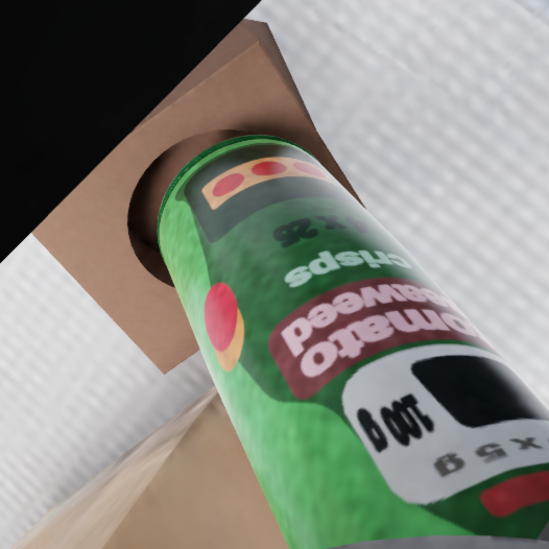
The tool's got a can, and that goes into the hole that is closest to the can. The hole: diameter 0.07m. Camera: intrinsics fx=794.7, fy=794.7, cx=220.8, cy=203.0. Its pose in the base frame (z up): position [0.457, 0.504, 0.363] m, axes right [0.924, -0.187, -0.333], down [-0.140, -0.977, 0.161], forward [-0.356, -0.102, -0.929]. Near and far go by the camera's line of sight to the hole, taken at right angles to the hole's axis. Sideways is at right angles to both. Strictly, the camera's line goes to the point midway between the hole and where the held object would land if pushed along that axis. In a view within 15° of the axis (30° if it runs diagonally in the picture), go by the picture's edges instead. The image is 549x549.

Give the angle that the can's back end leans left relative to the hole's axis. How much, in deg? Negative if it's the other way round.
0
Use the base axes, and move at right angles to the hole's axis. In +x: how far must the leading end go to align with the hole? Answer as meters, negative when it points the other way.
-0.007
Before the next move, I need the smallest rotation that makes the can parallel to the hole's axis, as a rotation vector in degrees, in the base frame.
[0, 0, 0]
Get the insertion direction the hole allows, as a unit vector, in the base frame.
[-0.48, 0.36, -0.80]
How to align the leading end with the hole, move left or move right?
left
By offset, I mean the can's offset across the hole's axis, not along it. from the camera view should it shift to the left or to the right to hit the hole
to the left
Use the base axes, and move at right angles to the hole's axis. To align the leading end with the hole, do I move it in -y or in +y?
-y
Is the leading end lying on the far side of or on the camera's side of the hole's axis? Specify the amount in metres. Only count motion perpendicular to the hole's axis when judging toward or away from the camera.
0.000 m
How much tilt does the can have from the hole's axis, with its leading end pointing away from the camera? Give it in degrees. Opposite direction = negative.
0
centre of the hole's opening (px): [217, 214]
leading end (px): [245, 218]
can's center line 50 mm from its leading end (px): [289, 286]
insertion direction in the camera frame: [-0.24, -0.41, 0.88]
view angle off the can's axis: 31°
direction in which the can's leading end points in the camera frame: [-0.25, -0.41, 0.88]
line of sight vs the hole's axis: 29°
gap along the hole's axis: 0.013 m
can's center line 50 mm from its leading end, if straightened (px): [288, 286]
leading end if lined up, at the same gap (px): [226, 230]
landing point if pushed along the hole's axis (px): [236, 203]
